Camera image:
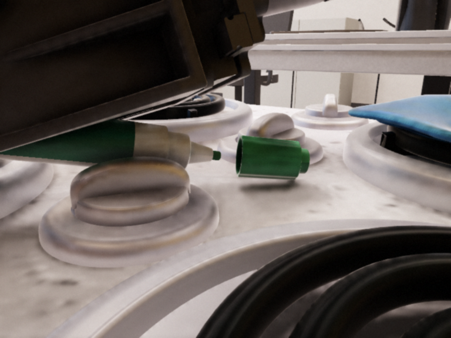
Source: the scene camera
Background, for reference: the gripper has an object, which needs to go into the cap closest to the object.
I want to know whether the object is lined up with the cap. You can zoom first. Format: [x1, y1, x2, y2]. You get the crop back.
[120, 100, 250, 230]
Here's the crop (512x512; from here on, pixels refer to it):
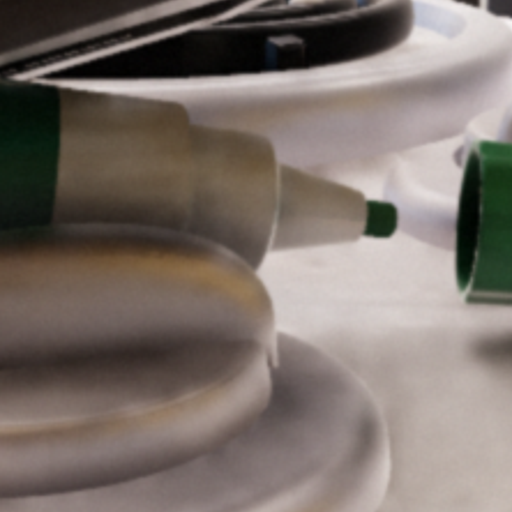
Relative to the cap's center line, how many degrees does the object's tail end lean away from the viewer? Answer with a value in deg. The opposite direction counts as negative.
-14
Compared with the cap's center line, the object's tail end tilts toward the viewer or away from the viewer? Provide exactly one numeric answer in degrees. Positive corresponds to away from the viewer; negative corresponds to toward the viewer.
-14
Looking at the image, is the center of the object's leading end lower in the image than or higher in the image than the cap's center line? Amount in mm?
1 mm lower
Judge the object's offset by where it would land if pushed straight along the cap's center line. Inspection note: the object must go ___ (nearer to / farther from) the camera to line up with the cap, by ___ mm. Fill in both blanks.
Farther from, 3 mm
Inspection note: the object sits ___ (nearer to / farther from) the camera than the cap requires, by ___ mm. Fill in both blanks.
Nearer to, 3 mm
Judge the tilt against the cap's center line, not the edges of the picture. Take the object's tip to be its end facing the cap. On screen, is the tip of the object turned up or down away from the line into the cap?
down
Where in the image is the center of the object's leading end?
(393, 221)
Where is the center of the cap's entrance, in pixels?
(467, 221)
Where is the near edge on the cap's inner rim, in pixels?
(479, 221)
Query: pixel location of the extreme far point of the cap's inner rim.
(457, 220)
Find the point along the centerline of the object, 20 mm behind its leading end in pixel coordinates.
(192, 198)
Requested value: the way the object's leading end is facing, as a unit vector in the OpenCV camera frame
[0.93, 0.09, 0.36]
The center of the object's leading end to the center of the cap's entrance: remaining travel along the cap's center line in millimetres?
8 mm
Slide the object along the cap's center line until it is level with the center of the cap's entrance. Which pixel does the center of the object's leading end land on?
(472, 227)
